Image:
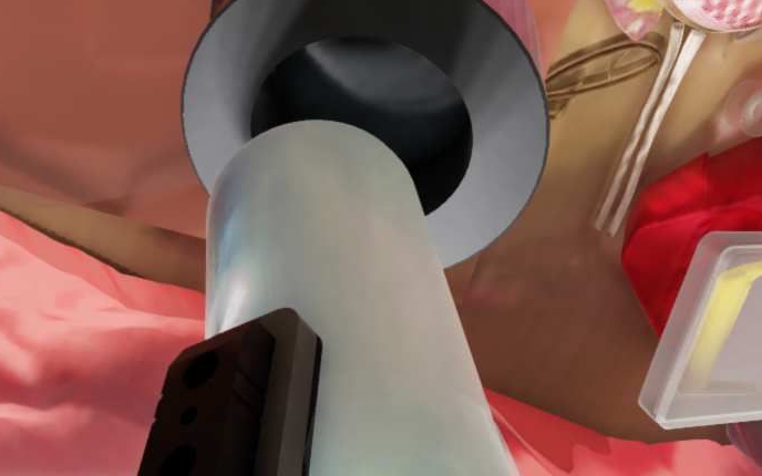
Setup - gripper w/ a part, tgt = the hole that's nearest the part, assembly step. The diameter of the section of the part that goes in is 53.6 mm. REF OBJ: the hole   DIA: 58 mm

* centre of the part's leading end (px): (311, 207)
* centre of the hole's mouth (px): (359, 140)
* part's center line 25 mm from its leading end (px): (320, 263)
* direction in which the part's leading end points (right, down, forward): [-0.11, -0.53, 0.84]
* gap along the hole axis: 12.7 mm
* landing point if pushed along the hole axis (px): (319, 180)
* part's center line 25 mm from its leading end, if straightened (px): (294, 268)
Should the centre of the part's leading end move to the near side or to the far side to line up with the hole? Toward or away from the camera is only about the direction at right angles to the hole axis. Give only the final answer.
near side
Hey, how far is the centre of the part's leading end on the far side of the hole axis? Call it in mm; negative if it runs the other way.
15.6
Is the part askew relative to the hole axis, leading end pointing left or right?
left
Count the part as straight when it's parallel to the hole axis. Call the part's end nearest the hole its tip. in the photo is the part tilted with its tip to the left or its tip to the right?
left
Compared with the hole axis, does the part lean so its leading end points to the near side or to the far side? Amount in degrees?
7° to the far side
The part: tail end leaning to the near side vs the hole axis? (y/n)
yes
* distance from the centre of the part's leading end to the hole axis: 17.3 mm
